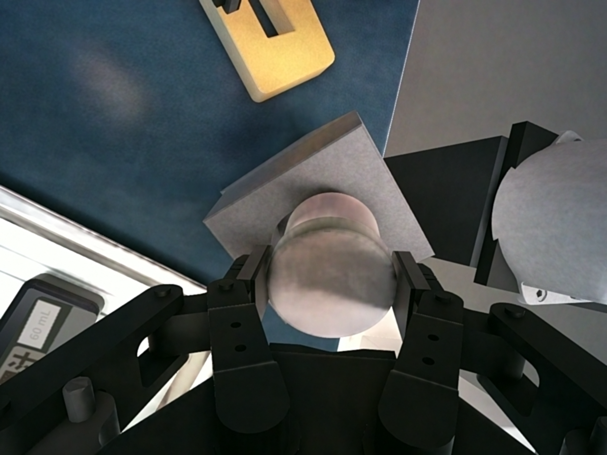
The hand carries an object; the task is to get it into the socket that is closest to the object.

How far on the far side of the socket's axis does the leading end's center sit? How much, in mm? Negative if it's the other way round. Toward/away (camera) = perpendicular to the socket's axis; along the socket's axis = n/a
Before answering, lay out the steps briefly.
Leading end at (331, 233), socket at (317, 248)
Gap along the axis ≈ 9.1 mm
Pushed straight in, it lands at (331, 226)
Its miss has a component of 22.7 px toward the camera
Scale that way ≈ 1.61 px/mm
Offset = 22.7 / 1.61 = 14.1 mm
=> -14.1
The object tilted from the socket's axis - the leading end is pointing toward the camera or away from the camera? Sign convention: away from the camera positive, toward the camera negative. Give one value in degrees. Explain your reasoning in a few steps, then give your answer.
If it were straight, the object would be seen about 26° from end-on
It's seen about 26° from end-on
Its back end leans 26 - 26 = 0°
=> 0
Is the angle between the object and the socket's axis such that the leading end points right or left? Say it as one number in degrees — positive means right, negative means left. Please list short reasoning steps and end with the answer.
Leading end at (331, 233)
30 mm back along its center line: (331, 263)
If it were straight, that would be at (332, 263)
The difference has a component of 1.1 px left
At about 2.25 px/mm, that's 1.1 / 2.25 = 0.5 mm
Its back end leans asin(0.5 / 30) = 1° that way, so its leading end points right
=> 1
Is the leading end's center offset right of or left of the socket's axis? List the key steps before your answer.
Leading end at (331, 233), socket at (317, 248)
Gap along the axis ≈ 9.1 mm
Pushed straight in, it lands at (331, 226)
Its miss has a component of 13.4 px right
Scale that way ≈ 1.81 px/mm
Offset = 13.4 / 1.81 = 7.4 mm
=> right
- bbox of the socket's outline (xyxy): [271, 205, 365, 287]
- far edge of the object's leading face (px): (330, 271)
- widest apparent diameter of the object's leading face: 89 px
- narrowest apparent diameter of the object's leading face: 79 px
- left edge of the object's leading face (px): (287, 232)
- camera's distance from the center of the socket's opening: 20.2 cm
